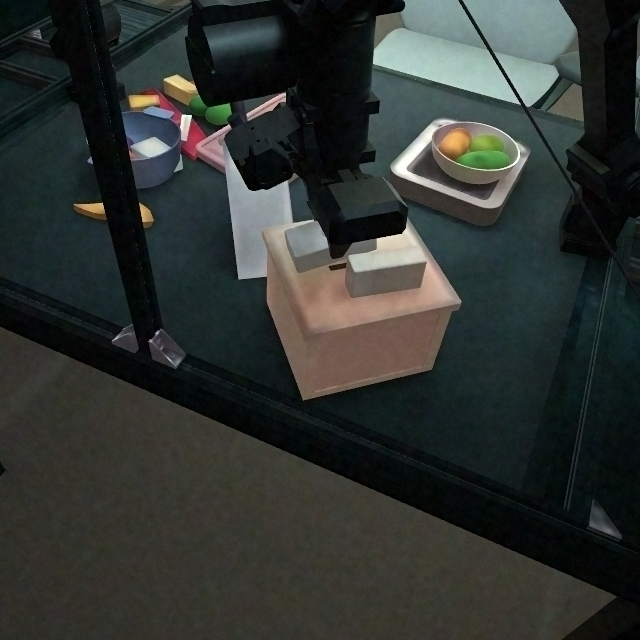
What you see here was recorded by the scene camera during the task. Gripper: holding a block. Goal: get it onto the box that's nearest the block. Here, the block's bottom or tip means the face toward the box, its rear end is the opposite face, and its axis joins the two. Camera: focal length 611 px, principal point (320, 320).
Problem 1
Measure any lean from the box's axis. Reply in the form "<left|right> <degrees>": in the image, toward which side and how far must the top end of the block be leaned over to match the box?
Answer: right 9.0
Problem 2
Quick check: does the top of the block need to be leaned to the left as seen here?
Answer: No.
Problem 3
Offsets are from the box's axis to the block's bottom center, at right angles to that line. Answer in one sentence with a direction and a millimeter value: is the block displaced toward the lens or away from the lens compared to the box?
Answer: It is displaced 7 mm toward the lens.
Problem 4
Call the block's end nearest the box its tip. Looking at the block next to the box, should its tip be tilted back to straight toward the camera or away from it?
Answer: Its tip should be tilted back toward the camera.
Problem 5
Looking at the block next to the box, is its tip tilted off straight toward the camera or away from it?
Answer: Its tip is tilted off away from the camera.
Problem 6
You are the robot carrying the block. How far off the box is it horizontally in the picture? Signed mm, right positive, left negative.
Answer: -27 mm
